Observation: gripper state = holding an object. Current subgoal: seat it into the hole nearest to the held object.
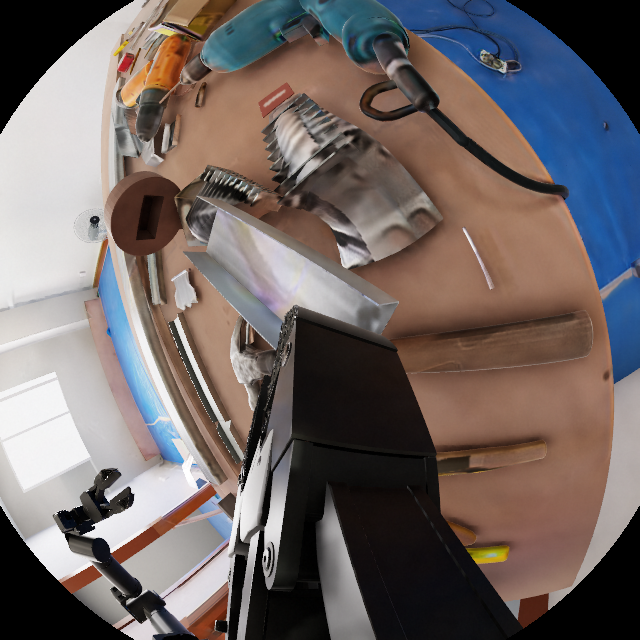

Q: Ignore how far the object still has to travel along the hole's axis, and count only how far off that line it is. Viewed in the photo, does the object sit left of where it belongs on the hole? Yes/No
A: No
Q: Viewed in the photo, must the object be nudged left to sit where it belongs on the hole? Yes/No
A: Yes
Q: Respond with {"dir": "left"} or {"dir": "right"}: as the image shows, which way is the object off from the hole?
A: {"dir": "right"}
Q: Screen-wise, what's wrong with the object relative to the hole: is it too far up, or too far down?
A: It's too far up on the screen.
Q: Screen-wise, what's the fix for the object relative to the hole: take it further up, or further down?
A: Take it further down on the screen.
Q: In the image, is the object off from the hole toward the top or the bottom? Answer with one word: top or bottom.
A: top
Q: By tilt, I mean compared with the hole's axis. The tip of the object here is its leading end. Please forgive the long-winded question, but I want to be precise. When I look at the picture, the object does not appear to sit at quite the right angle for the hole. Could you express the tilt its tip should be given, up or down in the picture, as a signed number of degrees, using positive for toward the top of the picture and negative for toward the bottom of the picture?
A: +9°
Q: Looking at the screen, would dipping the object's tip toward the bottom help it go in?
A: No
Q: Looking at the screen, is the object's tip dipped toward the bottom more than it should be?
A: Yes
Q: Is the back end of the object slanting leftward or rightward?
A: It slants leftward.
